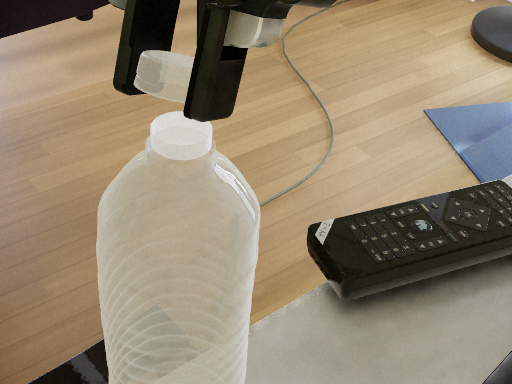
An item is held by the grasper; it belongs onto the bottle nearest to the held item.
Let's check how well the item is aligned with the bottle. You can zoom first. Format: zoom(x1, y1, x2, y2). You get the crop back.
zoom(130, 50, 260, 180)
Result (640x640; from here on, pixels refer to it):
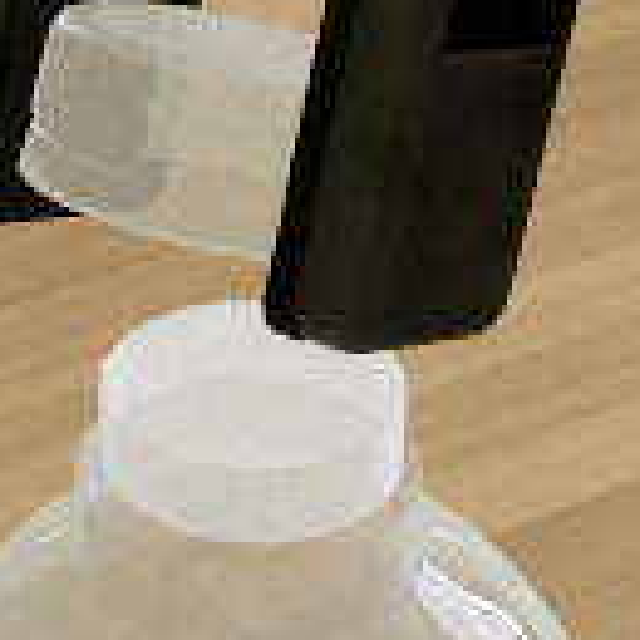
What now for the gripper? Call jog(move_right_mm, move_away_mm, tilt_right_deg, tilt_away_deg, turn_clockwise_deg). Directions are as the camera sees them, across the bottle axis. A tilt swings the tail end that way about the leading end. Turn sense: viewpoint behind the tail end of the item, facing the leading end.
jog(2.8, -2.3, -11, -18, 0)
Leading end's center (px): [216, 208]
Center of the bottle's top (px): [253, 381]
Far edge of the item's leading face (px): [206, 164]
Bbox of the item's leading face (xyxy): [17, 150, 409, 269]
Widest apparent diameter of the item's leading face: 401 px
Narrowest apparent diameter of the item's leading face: 86 px
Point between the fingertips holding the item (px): [201, 263]
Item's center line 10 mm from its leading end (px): [244, 68]
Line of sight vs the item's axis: 78°
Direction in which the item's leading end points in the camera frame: [-0.23, 0.92, 0.31]
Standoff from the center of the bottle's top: 12.8 mm
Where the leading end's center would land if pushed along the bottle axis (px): [214, 362]
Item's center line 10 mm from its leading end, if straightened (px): [217, 80]
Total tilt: 21°
